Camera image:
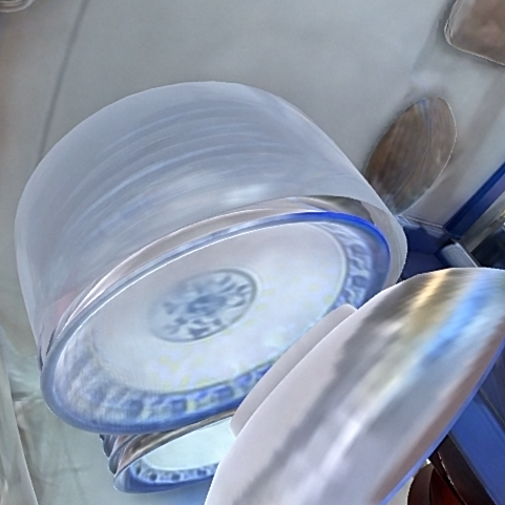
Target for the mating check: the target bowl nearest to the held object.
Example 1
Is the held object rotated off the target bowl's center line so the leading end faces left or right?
left

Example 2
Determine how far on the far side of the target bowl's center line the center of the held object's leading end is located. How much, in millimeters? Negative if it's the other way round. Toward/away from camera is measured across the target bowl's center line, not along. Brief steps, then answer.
Leading end at (292, 369), target bowl at (231, 352)
Gap along the axis ≈ 29.2 mm
Pushed straight in, it lands at (261, 314)
Its miss has a component of 21.1 px to the near side
Scale that way ≈ 0.91 px/mm
Offset = 21.1 / 0.91 = 23.2 mm
So: -23.2

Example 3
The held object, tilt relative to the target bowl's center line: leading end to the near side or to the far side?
near side

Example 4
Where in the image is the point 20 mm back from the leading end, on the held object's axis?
(328, 402)

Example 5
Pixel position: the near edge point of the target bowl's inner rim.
(174, 260)

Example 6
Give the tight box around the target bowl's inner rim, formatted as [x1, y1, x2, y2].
[54, 223, 382, 429]

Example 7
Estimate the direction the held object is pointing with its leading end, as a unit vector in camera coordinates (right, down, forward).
[-0.73, -0.58, 0.36]

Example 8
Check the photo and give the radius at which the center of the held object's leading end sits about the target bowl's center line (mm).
30.7
